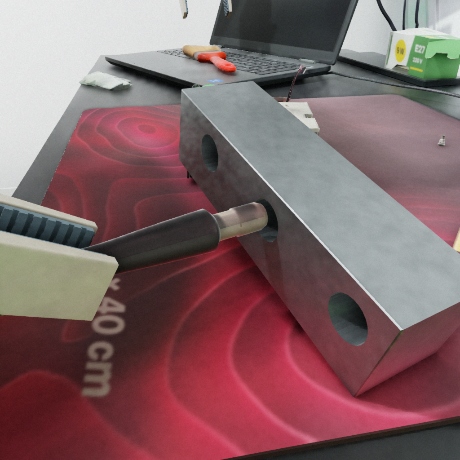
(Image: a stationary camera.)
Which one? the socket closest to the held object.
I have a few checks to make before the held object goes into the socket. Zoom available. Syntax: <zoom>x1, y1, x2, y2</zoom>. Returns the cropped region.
<zoom>90, 100, 300, 310</zoom>
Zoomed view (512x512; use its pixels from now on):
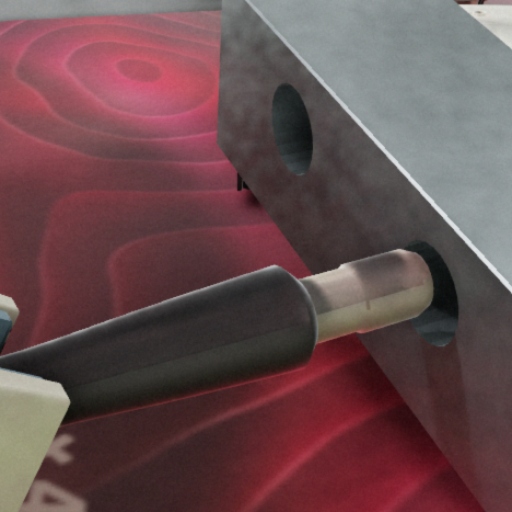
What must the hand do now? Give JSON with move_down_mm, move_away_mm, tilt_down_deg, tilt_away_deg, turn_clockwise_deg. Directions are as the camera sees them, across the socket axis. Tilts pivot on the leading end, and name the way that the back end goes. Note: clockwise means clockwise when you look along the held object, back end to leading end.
{"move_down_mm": 2.5, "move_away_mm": 1.5, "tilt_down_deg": 0, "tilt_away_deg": 0, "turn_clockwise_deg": 0}
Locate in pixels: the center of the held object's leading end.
(417, 280)
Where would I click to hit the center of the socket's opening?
(427, 293)
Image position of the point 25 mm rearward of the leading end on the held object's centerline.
(277, 319)
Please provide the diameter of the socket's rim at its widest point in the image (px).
110
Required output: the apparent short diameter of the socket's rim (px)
54
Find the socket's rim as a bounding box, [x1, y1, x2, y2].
[398, 239, 458, 346]
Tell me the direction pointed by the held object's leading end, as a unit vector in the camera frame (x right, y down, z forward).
[0.88, -0.25, 0.41]
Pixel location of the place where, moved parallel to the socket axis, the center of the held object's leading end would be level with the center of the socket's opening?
(427, 277)
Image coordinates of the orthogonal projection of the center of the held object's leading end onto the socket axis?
(417, 296)
